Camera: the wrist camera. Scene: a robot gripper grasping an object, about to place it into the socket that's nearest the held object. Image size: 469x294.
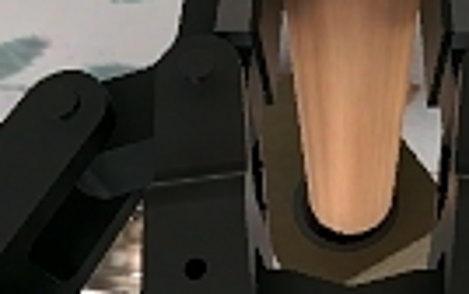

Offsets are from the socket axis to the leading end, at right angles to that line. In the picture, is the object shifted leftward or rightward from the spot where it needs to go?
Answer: It's shifted rightward.

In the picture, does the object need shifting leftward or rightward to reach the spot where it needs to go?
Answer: It needs shifting leftward.

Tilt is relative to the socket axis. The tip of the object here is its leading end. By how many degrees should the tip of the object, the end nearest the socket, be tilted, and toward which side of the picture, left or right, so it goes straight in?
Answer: 2° to the right

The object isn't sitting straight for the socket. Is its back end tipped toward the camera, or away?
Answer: Toward

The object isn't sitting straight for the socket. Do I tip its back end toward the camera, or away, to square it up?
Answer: Away

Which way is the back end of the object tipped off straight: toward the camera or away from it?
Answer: The back end is tipped toward the camera.
